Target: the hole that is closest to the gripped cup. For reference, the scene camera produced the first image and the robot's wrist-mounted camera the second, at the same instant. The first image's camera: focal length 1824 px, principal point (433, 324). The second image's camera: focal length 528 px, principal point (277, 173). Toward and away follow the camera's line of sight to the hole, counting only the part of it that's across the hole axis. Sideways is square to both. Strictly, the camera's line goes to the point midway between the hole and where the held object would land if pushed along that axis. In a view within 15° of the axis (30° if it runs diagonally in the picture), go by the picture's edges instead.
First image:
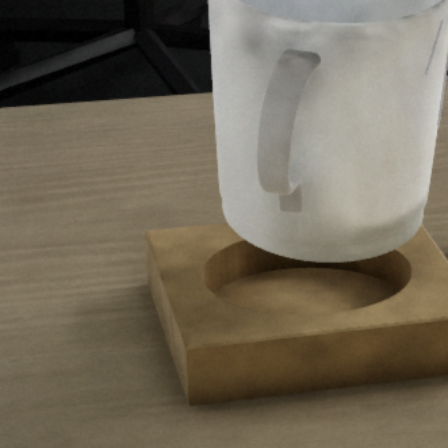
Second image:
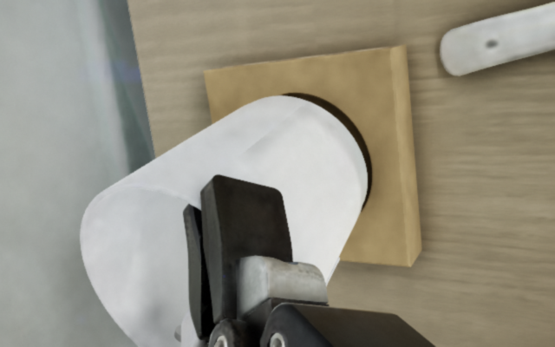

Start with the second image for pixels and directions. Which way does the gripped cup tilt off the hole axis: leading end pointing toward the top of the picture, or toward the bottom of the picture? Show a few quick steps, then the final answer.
Leading end at (293, 168)
50 mm back along its center line: (233, 231)
If it were straight, that would be at (226, 207)
The difference has a component of 24.8 px toward the bottom of the picture
At about 2.94 px/mm, that's 24.8 / 2.94 = 8.4 mm
Its rear end leans asin(8.4 / 50) = 10° that way, so its leading end points toward the top of the picture
Answer: Up
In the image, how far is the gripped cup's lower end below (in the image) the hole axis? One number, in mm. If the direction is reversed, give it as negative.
-0.9
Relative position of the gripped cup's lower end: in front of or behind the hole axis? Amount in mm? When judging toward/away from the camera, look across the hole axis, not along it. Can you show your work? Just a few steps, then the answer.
The second image: leading end at (293, 168), hole at (301, 166)
The first image: leading end at (323, 208), hole at (307, 270)
Let g be the gap along the axis, d the offset away from the second image's camera, and s the offset downward in the second image
s ≈ -0.9 mm
In the second image it looks 3.3 mm out along the axis: 0.51 g + 0.86 d = 3.3
In the first image it looks 19.9 mm out along the axis: 0.91 g - 0.25 d - 0.32 s = 19.9
Solving: g = 19.4 mm, d = -7.7 mm
Answer: In front, 7.7 mm
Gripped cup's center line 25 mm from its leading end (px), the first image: (326, 140)
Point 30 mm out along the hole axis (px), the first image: (305, 183)
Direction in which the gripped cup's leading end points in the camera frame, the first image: [-0.07, 0.81, 0.58]
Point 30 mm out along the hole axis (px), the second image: (268, 185)
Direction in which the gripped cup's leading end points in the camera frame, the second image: [0.43, -0.44, 0.78]
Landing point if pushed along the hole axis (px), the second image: (312, 156)
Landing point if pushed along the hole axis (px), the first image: (324, 263)
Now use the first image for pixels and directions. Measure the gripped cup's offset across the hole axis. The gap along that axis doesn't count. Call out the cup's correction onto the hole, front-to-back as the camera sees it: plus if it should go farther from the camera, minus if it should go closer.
-5.5 mm
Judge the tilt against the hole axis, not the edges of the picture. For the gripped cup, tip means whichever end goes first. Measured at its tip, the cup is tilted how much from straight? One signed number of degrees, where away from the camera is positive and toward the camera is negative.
+10°
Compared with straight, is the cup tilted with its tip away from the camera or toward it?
It's tilted with its tip away from the camera.
